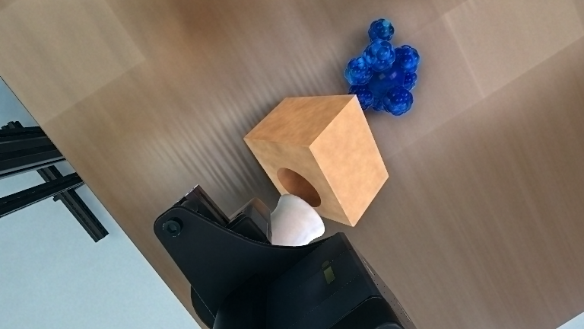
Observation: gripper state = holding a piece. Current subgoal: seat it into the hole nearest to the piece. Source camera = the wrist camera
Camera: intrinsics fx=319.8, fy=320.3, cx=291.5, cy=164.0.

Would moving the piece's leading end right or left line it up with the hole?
left
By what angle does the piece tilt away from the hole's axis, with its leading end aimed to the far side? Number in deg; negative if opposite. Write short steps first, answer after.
Leading end at (302, 214)
20 mm back along its center line: (277, 241)
If it were straight, that would be at (278, 243)
The difference has a component of 0.8 px to the near side
At about 0.47 px/mm, that's 0.8 / 0.47 = 1.7 mm
Its back end leans asin(1.7 / 20) = 5° that way, so its leading end points to the far side
Answer: +5
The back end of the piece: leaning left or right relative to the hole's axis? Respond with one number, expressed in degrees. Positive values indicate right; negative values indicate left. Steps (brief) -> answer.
Leading end at (302, 214)
20 mm back along its center line: (277, 241)
If it were straight, that would be at (278, 243)
The difference has a component of 2.0 px left
At about 2.01 px/mm, that's 2.0 / 2.01 = 1.0 mm
Its back end leans asin(1.0 / 20) = 3° that way, so its leading end points right
Answer: -3
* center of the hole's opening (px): (298, 187)
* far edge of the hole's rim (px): (292, 196)
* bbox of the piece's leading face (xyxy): [280, 193, 324, 234]
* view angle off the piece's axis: 65°
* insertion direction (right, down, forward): [0.61, -0.67, 0.43]
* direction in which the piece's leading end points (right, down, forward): [0.62, -0.61, 0.50]
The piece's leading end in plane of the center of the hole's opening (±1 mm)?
no
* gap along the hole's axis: 10.3 mm
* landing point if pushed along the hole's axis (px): (313, 200)
